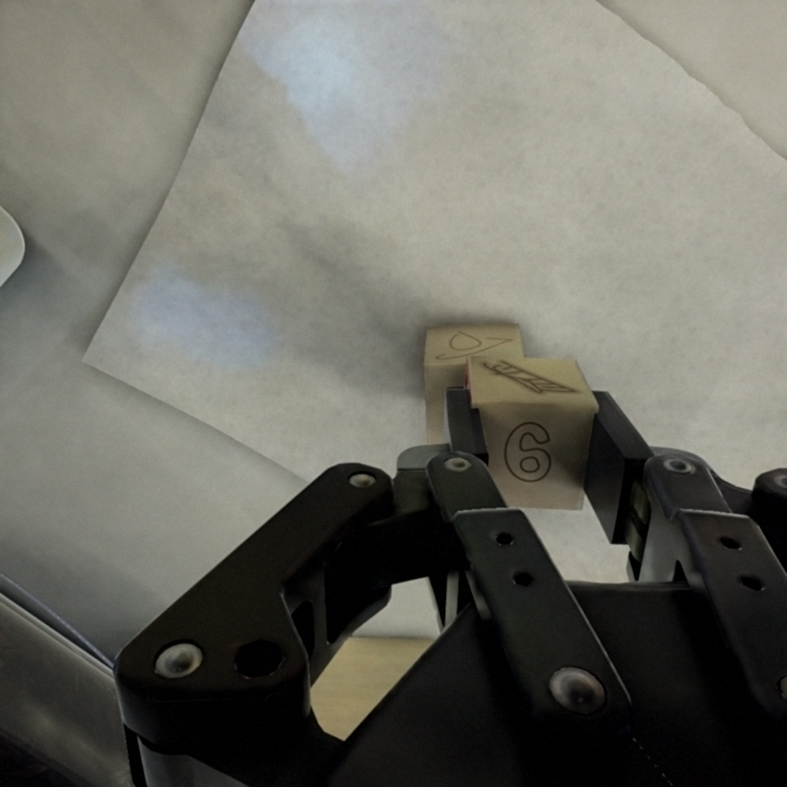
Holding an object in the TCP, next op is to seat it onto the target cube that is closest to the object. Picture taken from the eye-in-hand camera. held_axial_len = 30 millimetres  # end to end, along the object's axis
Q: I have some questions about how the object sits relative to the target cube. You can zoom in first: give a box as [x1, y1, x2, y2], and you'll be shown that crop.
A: [370, 230, 660, 520]
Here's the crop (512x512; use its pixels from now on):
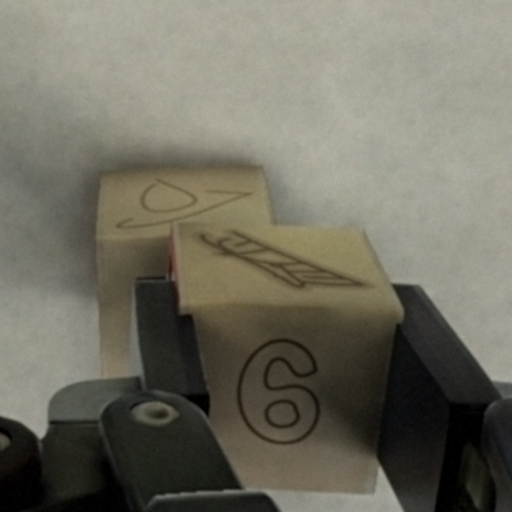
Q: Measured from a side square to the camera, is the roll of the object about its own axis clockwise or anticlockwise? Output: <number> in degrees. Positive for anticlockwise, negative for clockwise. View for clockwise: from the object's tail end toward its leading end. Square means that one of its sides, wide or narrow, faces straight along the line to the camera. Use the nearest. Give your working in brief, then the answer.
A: Across its leading end, its midline runs from (165, 305) to (349, 313)
Square to the camera, that would run from (167, 330) to (349, 287)
So it's rolled about 18° clockwise
Final answer: -18
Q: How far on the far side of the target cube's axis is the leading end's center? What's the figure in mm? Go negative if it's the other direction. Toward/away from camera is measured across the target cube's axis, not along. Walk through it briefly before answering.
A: Leading end at (257, 309), target cube at (186, 314)
Gap along the axis ≈ 5.6 mm
Pushed straight on, it lands at (254, 292)
Its miss has a component of 14.3 px nearer to the camera
Scale that way ≈ 5.22 px/mm
Offset = 14.3 / 5.22 = 2.7 mm
Final answer: -2.7
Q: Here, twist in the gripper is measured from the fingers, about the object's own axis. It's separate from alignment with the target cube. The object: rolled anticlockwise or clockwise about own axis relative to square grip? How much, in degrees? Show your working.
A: Across its leading end, its midline runs from (165, 305) to (349, 313)
Square in the fingers, that would run from (164, 306) to (349, 312)
So it's rolled about 1° clockwise
Final answer: Clockwise, 1°
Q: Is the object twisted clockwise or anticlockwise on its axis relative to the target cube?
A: Clockwise
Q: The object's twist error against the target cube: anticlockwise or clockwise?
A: The twist error is clockwise.
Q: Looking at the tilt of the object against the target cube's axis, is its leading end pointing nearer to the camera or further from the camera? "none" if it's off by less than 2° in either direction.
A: Further
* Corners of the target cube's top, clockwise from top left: (94, 237), (279, 232), (274, 387), (102, 389)
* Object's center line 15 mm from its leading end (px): (267, 352)
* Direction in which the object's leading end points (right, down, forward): [0.06, -0.42, 0.91]
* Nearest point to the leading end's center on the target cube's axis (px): (187, 331)
